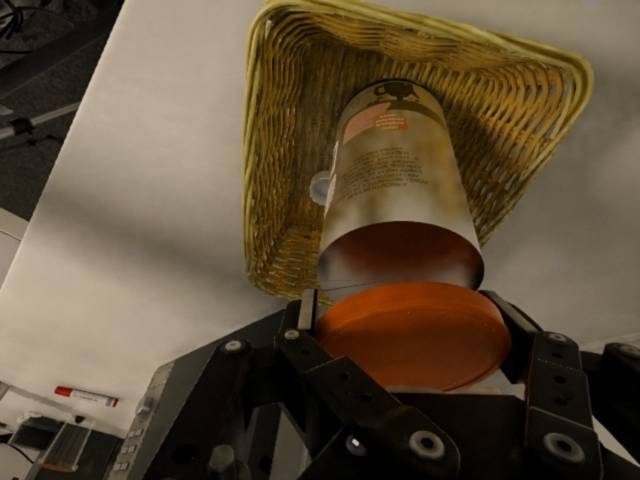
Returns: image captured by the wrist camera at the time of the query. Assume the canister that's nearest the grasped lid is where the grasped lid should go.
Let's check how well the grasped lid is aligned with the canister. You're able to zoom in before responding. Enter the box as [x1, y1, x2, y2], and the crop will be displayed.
[240, 100, 590, 450]
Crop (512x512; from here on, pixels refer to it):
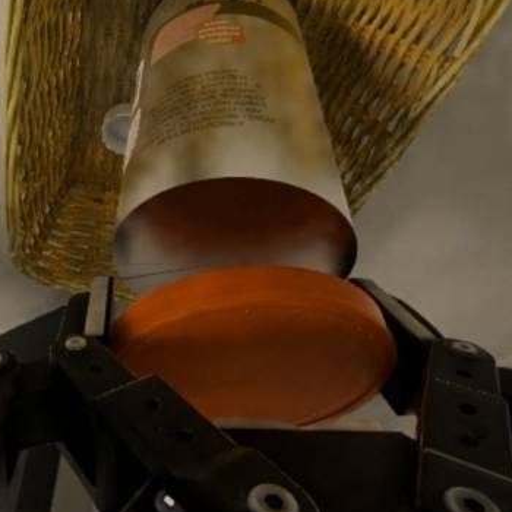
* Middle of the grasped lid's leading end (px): [238, 351]
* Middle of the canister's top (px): [229, 262]
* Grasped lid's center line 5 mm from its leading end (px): [242, 368]
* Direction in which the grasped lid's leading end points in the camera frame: [0.00, -0.69, 0.72]
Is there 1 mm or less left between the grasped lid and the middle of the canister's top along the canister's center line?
No
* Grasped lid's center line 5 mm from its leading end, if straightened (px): [239, 368]
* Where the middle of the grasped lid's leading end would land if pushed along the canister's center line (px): [234, 275]
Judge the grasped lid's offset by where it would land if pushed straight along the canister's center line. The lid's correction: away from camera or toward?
Toward the camera.
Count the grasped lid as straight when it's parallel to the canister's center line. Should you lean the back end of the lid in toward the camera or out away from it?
away
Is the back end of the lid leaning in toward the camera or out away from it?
toward
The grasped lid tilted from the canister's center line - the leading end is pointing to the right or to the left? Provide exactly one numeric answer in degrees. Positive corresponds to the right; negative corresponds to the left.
-7
